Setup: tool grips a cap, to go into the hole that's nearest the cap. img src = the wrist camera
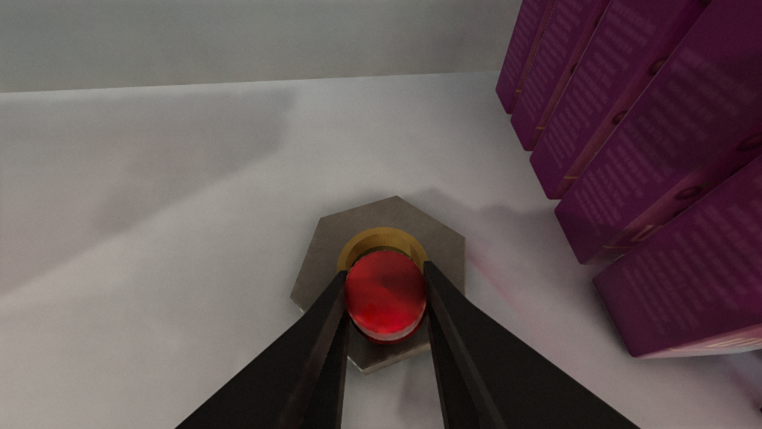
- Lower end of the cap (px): (387, 301)
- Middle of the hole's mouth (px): (382, 265)
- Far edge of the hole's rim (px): (380, 233)
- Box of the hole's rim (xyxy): [345, 233, 420, 302]
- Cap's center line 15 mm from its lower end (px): (385, 292)
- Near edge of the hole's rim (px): (384, 302)
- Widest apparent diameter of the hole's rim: 75 px
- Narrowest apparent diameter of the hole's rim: 69 px
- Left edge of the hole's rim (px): (345, 267)
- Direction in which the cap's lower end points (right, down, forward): [0.04, 0.49, 0.87]
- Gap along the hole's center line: 7.1 mm
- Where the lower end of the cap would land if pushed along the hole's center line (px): (387, 307)

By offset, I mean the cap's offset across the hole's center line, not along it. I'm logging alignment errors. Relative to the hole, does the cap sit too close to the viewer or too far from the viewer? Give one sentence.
It sits too close to the viewer.

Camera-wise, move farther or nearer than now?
Farther

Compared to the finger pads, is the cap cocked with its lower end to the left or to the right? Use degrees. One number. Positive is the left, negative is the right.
0

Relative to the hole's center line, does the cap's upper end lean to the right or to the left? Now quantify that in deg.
1° left

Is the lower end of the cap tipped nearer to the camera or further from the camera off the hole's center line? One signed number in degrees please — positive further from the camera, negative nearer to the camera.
7

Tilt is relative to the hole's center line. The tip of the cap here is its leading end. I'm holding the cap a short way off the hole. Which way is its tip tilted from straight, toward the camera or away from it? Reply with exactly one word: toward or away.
away
